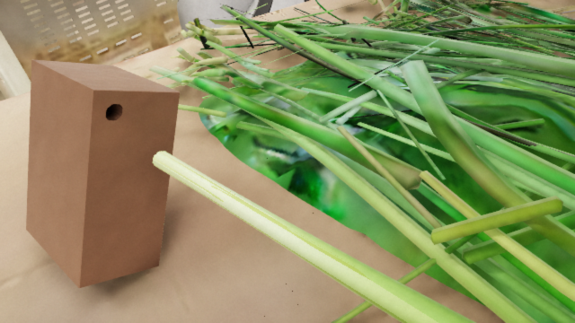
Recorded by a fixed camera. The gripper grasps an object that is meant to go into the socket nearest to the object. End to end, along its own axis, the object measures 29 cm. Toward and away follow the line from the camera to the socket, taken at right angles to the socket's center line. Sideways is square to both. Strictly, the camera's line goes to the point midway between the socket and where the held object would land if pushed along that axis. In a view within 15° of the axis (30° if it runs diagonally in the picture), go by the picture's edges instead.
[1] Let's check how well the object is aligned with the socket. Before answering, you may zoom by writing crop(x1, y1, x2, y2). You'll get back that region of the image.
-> crop(60, 50, 230, 220)
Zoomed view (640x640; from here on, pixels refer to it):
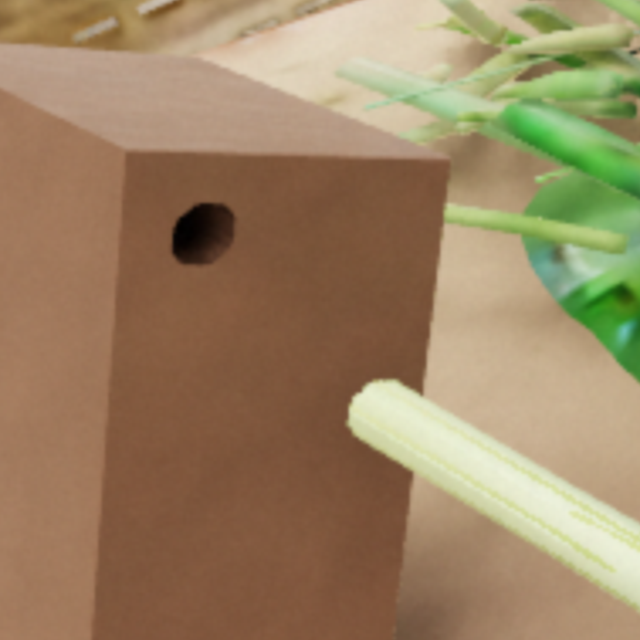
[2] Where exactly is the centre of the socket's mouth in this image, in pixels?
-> [204, 234]
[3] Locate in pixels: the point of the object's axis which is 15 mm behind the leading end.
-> [483, 472]
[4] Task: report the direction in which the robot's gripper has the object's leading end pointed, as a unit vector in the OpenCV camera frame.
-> [-0.70, -0.32, 0.64]
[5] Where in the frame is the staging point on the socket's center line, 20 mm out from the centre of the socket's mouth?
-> [336, 304]
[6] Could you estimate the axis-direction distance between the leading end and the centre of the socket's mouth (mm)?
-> 22.3
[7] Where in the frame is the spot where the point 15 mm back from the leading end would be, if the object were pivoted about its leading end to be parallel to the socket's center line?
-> [486, 472]
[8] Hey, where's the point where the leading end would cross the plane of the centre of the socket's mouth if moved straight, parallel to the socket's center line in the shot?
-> [220, 318]
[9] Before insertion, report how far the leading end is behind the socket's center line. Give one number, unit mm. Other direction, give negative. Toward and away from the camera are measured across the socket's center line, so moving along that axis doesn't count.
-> 5.2
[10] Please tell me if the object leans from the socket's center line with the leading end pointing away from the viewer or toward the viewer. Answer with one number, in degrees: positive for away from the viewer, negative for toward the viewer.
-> 1
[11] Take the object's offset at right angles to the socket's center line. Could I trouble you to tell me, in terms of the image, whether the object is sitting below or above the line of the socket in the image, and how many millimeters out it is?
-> Below, 5.3 mm
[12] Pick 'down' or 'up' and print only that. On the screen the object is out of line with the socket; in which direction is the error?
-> down
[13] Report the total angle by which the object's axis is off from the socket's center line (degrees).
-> 1
